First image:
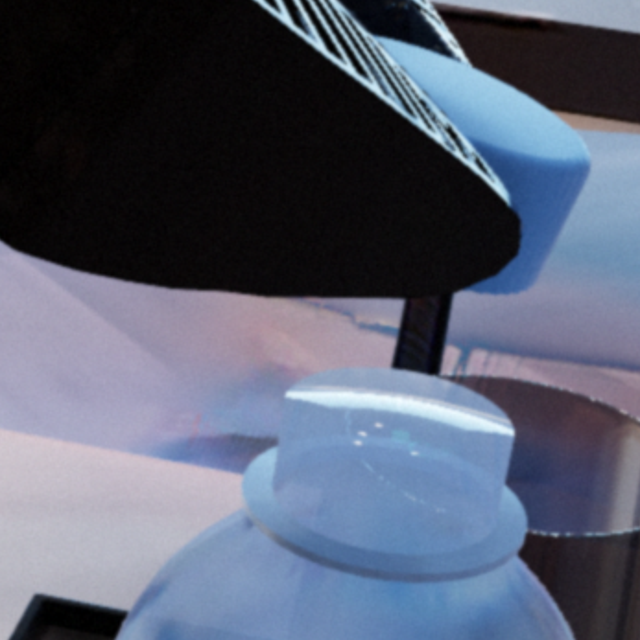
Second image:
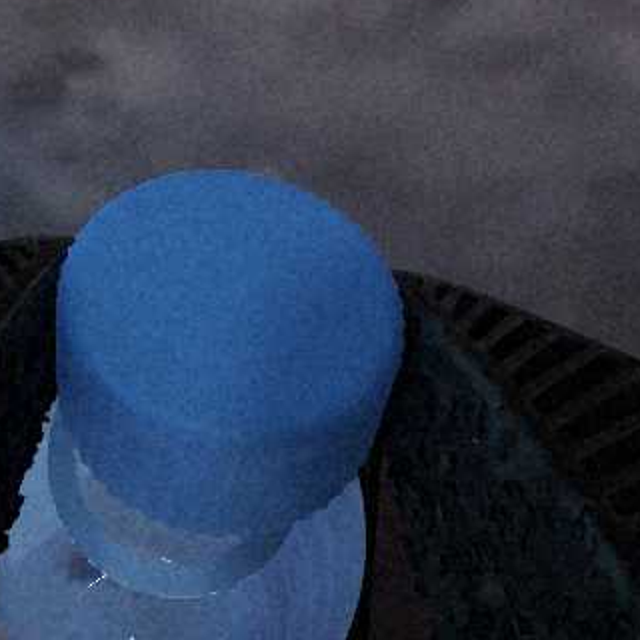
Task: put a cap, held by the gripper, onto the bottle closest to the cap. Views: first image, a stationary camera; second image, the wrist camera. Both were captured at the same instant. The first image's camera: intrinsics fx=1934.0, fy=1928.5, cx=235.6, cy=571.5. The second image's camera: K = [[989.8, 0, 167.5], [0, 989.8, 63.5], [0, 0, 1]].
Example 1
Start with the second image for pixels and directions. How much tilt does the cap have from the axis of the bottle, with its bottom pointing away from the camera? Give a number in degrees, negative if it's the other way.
-14
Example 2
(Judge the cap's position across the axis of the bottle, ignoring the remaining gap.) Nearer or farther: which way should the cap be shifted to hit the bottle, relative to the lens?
Farther
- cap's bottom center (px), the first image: [400, 220]
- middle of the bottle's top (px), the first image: [399, 416]
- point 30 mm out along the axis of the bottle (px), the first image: [445, 149]
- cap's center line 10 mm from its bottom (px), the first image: [440, 130]
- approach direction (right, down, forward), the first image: [-0.11, 0.86, 0.50]
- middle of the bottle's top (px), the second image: [183, 423]
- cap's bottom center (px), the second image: [216, 380]
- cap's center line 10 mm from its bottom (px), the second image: [227, 312]
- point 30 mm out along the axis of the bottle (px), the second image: [207, 310]
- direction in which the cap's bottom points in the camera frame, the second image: [-0.07, 0.79, 0.61]
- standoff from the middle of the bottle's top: 22.6 mm
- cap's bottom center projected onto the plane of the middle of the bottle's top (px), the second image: [197, 455]
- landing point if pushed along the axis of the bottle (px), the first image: [367, 419]
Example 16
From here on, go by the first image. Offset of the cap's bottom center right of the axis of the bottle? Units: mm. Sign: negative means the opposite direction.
-3.3
